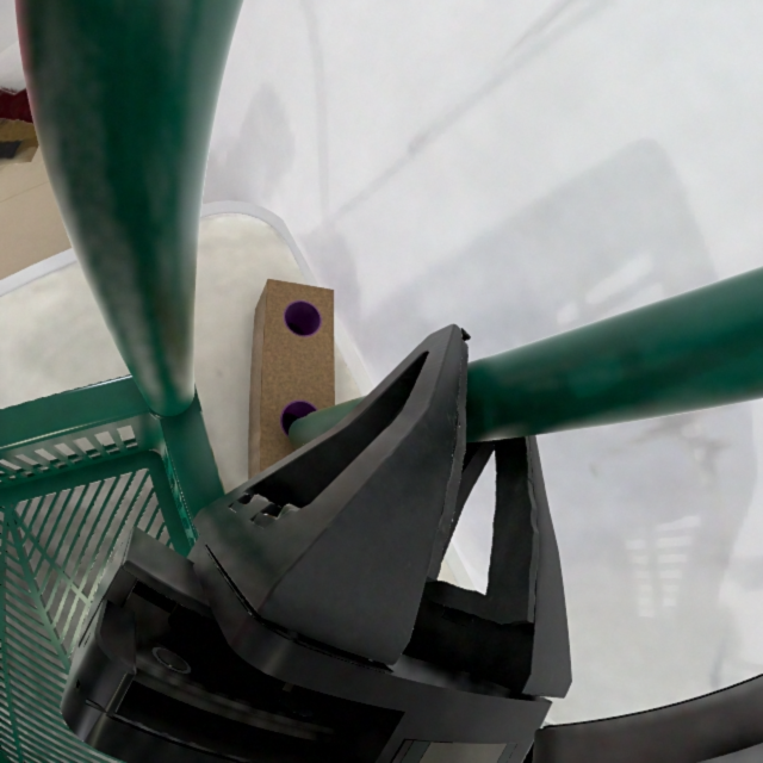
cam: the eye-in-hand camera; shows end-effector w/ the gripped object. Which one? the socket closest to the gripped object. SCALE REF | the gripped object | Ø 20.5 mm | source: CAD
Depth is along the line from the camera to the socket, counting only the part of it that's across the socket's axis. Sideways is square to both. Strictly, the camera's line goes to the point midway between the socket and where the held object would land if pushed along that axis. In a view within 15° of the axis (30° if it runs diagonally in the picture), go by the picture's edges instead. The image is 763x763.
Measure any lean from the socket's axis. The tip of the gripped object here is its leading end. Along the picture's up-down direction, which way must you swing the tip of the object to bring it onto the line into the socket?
Downward

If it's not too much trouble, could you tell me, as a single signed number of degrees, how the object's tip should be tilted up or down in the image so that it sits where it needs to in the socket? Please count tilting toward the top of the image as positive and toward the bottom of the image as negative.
-6°

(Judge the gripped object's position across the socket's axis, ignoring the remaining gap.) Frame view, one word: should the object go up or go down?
up

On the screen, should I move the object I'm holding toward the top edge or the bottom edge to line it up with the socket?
top

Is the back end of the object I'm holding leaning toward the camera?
No.
